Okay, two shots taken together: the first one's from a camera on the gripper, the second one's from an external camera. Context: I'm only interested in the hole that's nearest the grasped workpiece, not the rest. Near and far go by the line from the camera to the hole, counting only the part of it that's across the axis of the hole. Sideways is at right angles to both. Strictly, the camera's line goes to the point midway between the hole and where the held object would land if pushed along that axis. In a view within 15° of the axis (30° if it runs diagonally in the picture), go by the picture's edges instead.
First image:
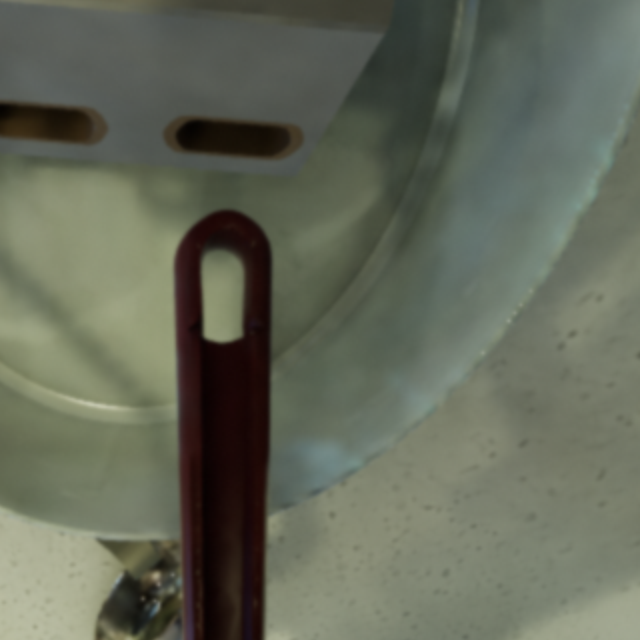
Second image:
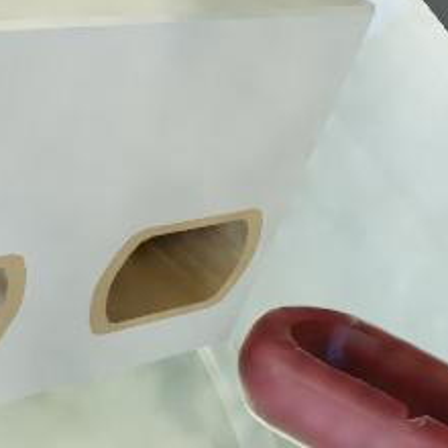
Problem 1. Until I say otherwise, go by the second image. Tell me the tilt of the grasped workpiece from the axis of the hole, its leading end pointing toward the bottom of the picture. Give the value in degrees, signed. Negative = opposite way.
11
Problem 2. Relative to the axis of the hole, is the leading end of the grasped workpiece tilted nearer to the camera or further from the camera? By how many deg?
0°
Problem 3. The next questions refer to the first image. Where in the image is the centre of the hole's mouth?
[232, 139]
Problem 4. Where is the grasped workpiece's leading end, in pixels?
[222, 214]
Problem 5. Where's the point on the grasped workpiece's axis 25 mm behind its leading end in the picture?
[222, 346]
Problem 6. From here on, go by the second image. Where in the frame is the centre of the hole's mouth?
[179, 270]
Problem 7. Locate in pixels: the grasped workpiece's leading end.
[252, 336]
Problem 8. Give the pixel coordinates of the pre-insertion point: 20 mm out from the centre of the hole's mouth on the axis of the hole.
[304, 377]
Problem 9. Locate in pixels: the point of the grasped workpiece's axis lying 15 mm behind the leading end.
[367, 398]
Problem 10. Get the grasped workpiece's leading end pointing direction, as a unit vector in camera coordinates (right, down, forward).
[-0.79, -0.33, 0.51]
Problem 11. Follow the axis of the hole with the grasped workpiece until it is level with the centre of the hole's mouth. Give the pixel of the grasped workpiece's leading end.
[176, 271]
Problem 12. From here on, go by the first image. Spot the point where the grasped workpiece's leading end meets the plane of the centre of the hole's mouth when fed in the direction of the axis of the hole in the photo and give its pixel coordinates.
[230, 139]
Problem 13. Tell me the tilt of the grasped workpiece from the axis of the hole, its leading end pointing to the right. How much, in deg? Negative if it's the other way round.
-7
